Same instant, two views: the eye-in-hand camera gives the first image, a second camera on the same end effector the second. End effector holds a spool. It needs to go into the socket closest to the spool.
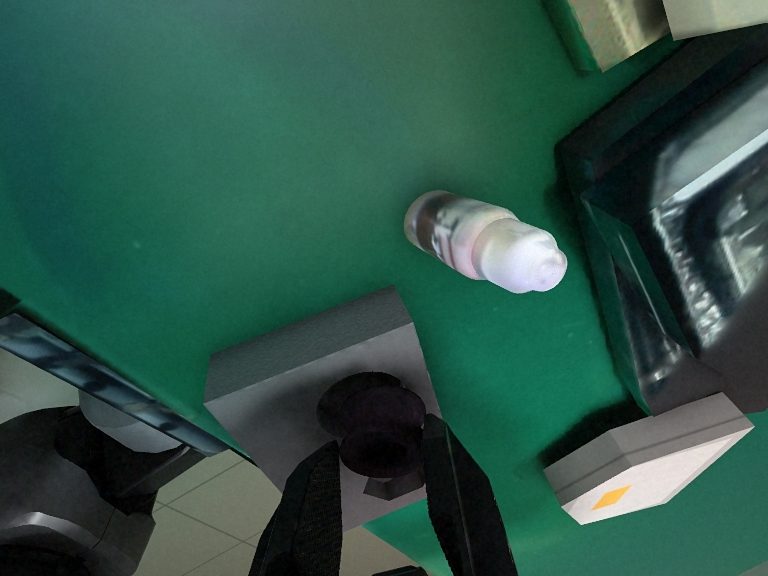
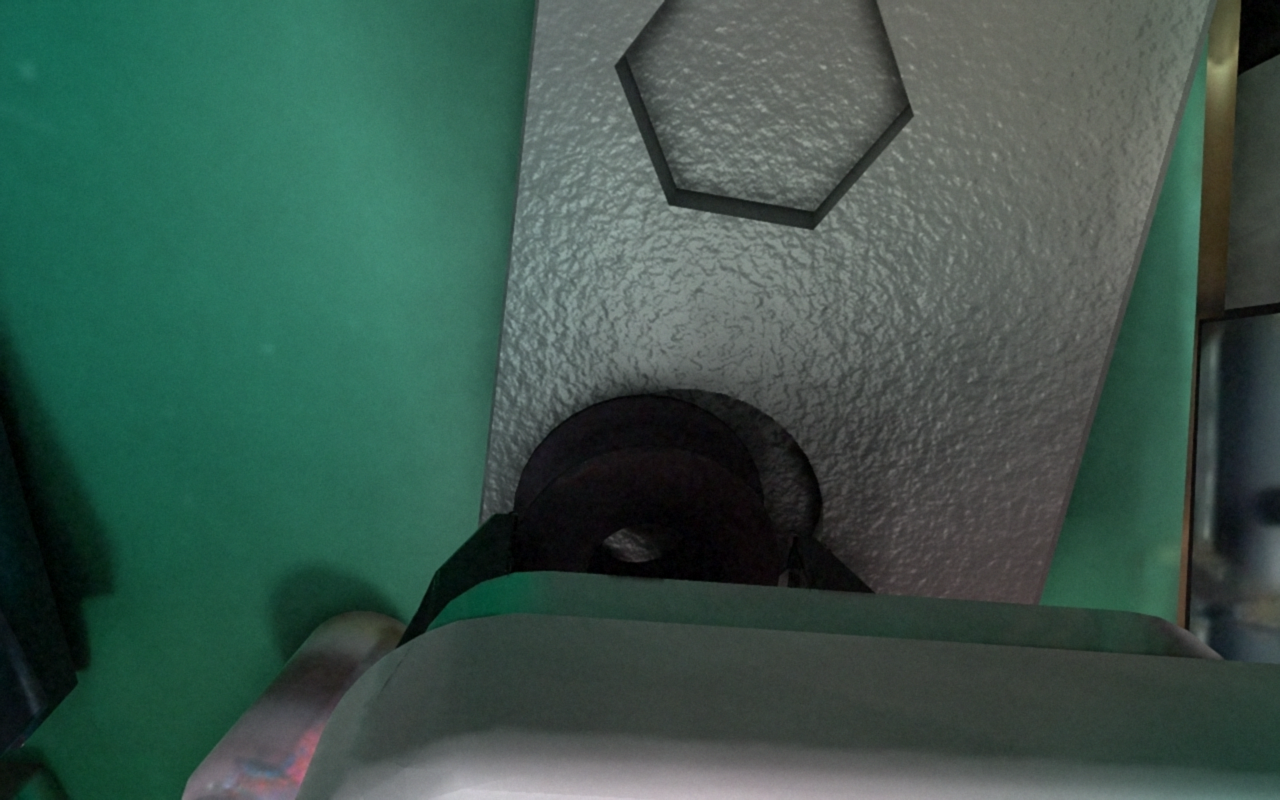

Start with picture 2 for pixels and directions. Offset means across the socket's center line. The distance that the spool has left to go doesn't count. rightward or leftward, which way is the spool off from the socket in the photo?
leftward
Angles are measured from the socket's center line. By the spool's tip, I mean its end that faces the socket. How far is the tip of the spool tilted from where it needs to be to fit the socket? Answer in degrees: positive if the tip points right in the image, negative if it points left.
-12°
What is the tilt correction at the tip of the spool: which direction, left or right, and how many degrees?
Right, 12°
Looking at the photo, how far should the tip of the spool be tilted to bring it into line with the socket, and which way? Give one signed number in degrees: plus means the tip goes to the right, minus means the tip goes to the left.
12°
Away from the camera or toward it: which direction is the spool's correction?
Away from the camera.
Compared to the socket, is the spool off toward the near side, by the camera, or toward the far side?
Toward the near side, 1 mm.
